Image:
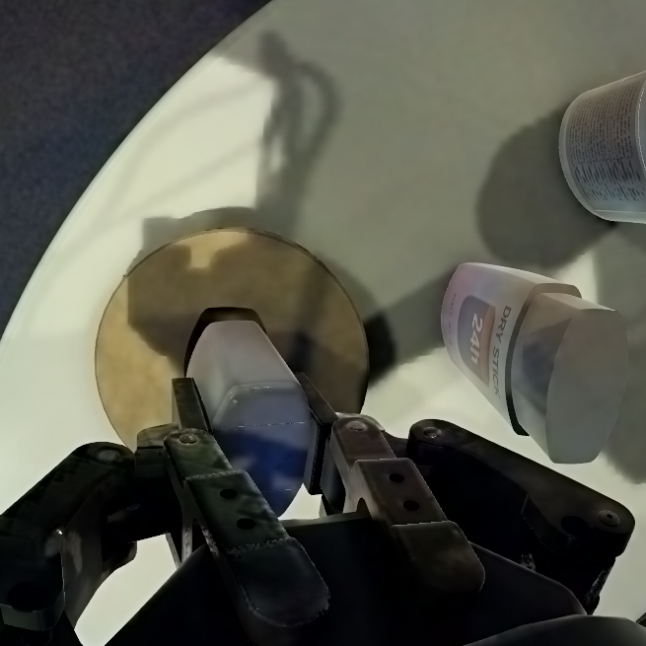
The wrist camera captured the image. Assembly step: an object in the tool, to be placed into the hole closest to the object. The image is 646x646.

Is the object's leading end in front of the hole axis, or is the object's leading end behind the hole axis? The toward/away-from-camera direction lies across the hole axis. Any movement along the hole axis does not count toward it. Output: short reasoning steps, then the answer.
Leading end at [229, 384], hole at [228, 372]
Gap along the axis ≈ 22.8 mm
Pushed straight in, it lands at [235, 365]
Its miss has a component of 8.7 px toward the viewer
Scale that way ≈ 2.63 px/mm
Offset = 8.7 / 2.63 = 3.3 mm
=> in front
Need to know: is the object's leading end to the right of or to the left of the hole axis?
right
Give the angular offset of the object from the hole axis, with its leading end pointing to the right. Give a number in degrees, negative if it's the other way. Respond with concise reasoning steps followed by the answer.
Leading end at [229, 384]
30 mm back along its center line: [249, 436]
If it were straight, that would be at [219, 417]
The difference has a component of 35.1 px to the right
At about 3.58 px/mm, that's 35.1 / 3.58 = 9.8 mm
Its back end leans asin(9.8 / 30) = 19° that way, so its leading end points to the left
=> -19
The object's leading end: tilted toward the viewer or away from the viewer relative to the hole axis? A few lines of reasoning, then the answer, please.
Leading end at [229, 384]
30 mm back along its center line: [249, 436]
If it were straight, that would be at [219, 417]
The difference has a component of 11.2 px away from the viewer
At about 3.35 px/mm, that's 11.2 / 3.35 = 3.3 mm
Its back end leans asin(3.3 / 30) = 6° that way, so its leading end points toward the viewer
=> toward
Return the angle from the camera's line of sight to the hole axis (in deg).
17
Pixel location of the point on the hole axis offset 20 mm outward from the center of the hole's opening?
[223, 389]
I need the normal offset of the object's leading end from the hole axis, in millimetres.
3.6
